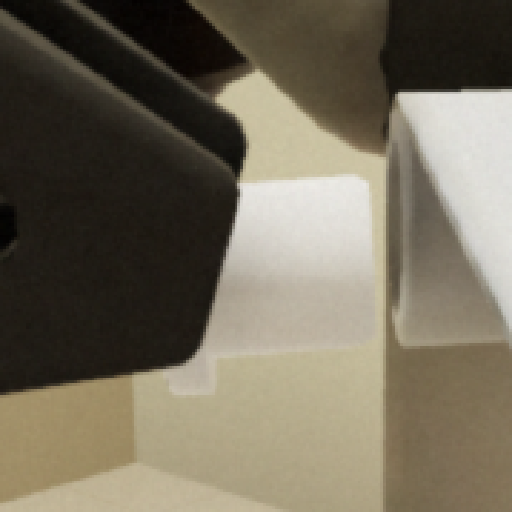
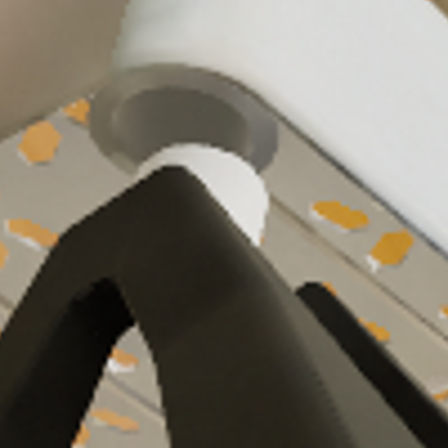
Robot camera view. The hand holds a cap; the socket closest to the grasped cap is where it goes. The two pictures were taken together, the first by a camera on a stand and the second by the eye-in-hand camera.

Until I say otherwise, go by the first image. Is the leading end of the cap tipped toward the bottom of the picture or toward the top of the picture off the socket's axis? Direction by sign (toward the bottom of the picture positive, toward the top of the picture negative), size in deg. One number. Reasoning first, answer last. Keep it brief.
Leading end at [372, 260]
10 mm back along its center line: [239, 270]
If it were straight, that would be at [239, 267]
The difference has a component of 3.2 px toward the bottom of the picture
At about 13.05 px/mm, that's 3.2 / 13.05 = 0.2 mm
Its back end leans asin(0.2 / 10) = 1° that way, so its leading end points toward the top of the picture
Answer: -1
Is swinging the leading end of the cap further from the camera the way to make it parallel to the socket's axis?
Yes
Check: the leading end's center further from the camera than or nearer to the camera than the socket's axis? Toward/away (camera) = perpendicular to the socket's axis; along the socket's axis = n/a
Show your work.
The first image: leading end at [372, 260], socket at [396, 227]
The second image: leading end at [203, 184], socket at [181, 134]
Let g be the gap along the axis, d the offset away from the first image's camera, and s the offset downward in the first image
s ≈ 2.4 mm
In the first image it looks 1.9 mm out along the axis: 1.0 g + 0.07 d = 1.9
In the second image it looks 3.1 mm across the axis (right is positive): -0.89 d - 0.46 s = 3.1
Solving: g = 2.2 mm, d = -4.7 mm
Answer: Nearer
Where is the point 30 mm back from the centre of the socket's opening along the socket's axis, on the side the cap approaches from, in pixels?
[14, 247]
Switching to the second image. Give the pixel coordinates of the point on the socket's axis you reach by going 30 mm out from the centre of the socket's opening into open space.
[125, 392]
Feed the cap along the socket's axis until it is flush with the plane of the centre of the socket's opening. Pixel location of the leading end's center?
[206, 167]
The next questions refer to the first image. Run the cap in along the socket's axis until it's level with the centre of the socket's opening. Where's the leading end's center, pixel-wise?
[401, 259]
